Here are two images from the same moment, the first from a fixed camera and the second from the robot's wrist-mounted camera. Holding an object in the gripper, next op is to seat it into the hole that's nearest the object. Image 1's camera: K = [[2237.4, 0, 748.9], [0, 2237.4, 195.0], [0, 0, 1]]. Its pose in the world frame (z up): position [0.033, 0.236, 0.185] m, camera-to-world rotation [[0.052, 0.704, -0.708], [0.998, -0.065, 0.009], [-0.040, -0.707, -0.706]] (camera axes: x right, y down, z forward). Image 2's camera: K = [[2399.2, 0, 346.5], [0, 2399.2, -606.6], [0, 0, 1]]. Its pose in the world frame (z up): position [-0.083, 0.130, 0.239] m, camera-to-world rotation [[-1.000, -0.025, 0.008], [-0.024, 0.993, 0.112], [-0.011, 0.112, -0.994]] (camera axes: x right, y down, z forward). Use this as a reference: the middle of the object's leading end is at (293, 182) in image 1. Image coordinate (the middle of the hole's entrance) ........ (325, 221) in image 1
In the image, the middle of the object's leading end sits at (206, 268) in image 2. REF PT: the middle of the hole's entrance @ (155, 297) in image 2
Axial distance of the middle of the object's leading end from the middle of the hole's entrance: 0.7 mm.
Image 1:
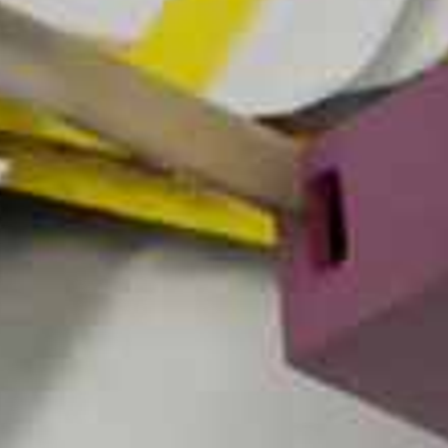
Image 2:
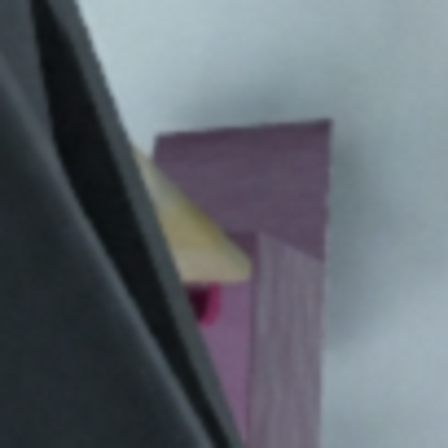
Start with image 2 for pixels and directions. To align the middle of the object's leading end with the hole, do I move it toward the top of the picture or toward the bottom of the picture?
Down
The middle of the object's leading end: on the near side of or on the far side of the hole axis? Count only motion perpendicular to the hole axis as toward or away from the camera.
Near side
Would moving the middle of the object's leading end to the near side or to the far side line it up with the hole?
Far side
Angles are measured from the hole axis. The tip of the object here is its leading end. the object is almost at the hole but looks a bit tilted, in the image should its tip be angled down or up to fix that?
its tip should be angled up.
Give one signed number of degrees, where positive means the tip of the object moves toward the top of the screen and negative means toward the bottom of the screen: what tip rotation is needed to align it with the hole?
6
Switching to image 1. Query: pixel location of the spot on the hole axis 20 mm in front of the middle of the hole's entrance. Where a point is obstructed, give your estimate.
(89, 92)
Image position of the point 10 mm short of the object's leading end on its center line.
(169, 125)
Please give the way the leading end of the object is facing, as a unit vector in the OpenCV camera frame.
[0.63, 0.35, 0.69]
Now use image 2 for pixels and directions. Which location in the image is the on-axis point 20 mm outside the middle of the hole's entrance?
(57, 263)
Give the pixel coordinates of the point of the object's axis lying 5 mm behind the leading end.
(187, 251)
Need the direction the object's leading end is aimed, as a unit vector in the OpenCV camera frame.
[0.20, 0.53, 0.82]
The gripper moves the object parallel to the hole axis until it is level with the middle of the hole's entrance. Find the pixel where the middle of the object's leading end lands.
(209, 269)
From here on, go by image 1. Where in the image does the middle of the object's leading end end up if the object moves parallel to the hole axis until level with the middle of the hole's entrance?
(300, 186)
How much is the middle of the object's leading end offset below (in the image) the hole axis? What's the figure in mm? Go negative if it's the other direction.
-1.2
